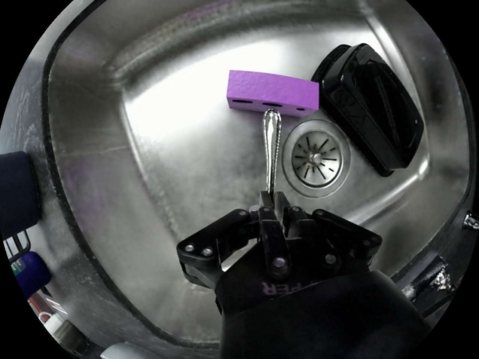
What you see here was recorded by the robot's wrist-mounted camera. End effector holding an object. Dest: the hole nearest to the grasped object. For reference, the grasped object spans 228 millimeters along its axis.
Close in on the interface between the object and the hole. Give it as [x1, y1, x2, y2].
[220, 80, 320, 180]
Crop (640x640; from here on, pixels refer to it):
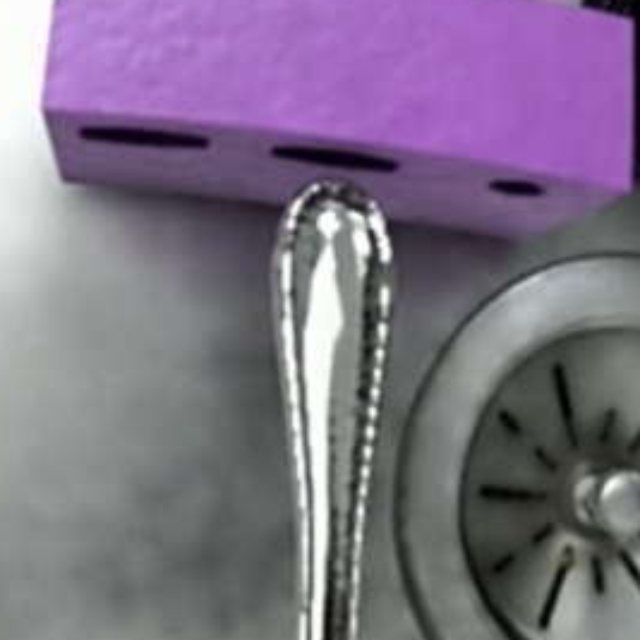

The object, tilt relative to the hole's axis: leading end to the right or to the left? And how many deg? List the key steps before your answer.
Leading end at [332, 183]
50 mm back along its center line: [332, 465]
If it were straight, that would be at [308, 467]
The difference has a component of 22.5 px to the right
At about 5.95 px/mm, that's 22.5 / 5.95 = 3.8 mm
Its tail end leans asin(3.8 / 50) = 4° that way, so its leading end points to the left
Final answer: Left, 4°

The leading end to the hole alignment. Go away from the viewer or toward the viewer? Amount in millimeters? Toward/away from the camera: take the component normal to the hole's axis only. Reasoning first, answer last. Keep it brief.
Leading end at [332, 183], hole at [336, 158]
Gap along the axis ≈ 4.6 mm
Pushed straight in, it lands at [334, 158]
Its miss has a component of 0.2 px toward the viewer
Scale that way ≈ 1.5 px/mm
Offset = 0.2 / 1.5 = 0.1 mm
Final answer: Away, 0.1 mm

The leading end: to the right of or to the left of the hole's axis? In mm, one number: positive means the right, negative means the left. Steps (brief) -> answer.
Leading end at [332, 183], hole at [336, 158]
Gap along the axis ≈ 4.6 mm
Pushed straight in, it lands at [334, 158]
Its miss has a component of 1.7 px to the left
Scale that way ≈ 5.77 px/mm
Offset = 1.7 / 5.77 = 0.3 mm
Final answer: -0.3

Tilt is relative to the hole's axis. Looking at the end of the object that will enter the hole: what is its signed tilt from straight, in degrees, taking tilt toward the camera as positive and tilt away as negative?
-10°
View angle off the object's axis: 66°
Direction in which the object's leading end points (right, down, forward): [0.04, -1.00, 0.00]
